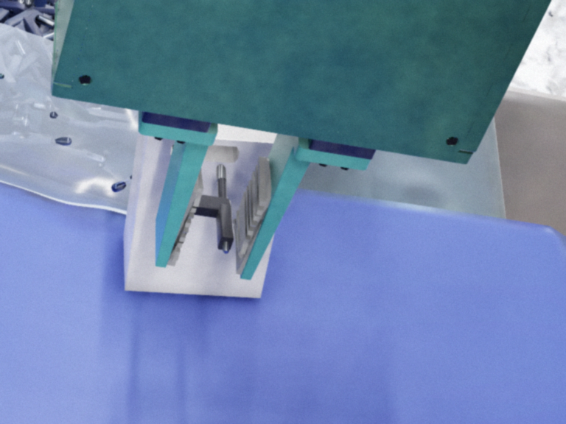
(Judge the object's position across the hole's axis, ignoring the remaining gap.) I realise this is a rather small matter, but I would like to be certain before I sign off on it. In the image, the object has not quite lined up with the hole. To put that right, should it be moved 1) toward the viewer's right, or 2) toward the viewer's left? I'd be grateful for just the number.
1
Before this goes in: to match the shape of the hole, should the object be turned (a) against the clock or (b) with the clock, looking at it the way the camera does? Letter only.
a
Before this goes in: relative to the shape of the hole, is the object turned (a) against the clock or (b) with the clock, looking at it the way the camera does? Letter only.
b
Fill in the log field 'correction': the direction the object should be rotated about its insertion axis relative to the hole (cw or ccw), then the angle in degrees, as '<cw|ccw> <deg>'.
ccw 6.0
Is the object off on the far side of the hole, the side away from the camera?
Yes
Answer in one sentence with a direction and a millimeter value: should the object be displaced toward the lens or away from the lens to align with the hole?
It should be displaced 2.6 mm toward the lens.
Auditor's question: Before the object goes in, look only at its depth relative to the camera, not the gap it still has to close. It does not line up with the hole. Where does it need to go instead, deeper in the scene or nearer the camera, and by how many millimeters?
Nearer the camera, 2.6 mm
